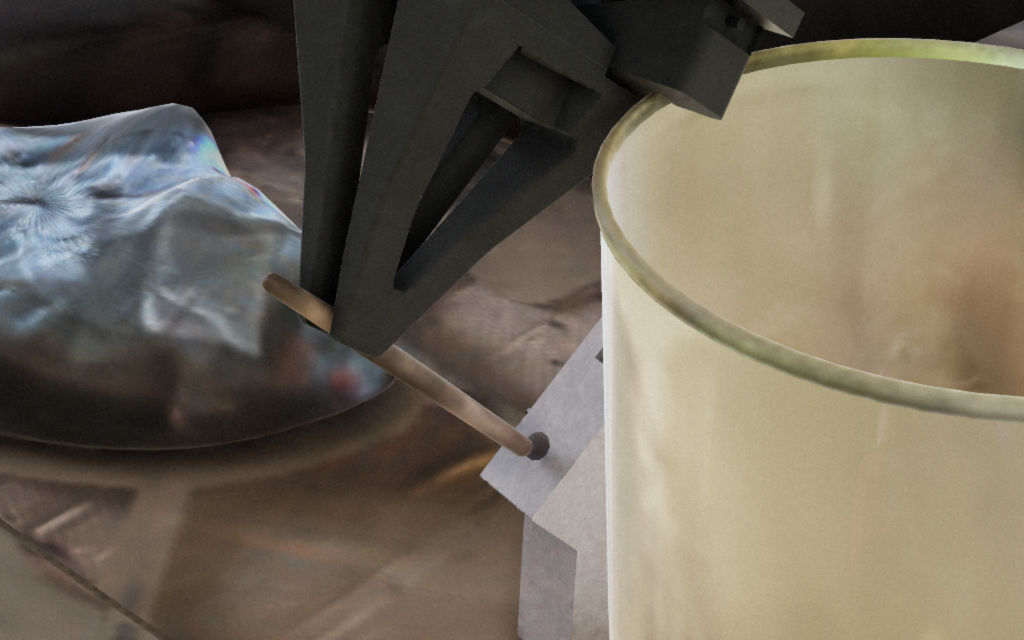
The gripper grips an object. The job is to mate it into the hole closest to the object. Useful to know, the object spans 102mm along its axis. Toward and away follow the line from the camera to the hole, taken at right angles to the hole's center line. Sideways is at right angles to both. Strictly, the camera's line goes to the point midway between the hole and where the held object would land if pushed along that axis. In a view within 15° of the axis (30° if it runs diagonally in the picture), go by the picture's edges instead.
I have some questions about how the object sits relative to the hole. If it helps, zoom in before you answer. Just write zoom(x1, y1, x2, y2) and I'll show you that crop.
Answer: zoom(470, 390, 590, 510)
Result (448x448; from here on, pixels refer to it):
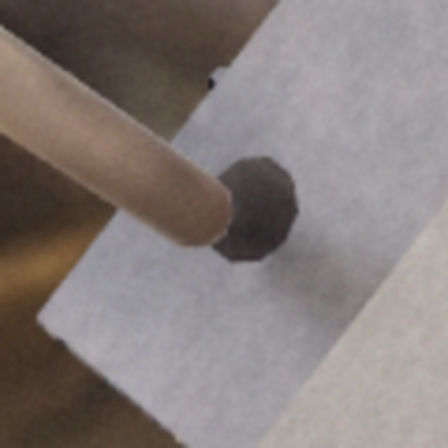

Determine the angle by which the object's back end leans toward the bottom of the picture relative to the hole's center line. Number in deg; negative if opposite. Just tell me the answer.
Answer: 1

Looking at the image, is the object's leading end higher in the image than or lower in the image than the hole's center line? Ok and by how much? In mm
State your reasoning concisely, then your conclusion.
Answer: Leading end at (214,222), hole at (249,210)
Gap along the axis ≈ 2.5 mm
Pushed straight in, it lands at (233,237)
Its miss has a component of 30.4 px toward the bottom of the picture
Scale that way ≈ 16.16 px/mm
Offset = 30.4 / 16.16 = 1.9 mm
=> 1.9 mm lower

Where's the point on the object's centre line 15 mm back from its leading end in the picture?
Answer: (86,139)

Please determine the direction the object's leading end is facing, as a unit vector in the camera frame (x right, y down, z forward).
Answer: [0.52, 0.37, 0.77]

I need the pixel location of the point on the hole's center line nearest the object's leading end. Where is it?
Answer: (229,196)

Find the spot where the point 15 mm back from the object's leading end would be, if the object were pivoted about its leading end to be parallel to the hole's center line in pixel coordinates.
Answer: (91,136)
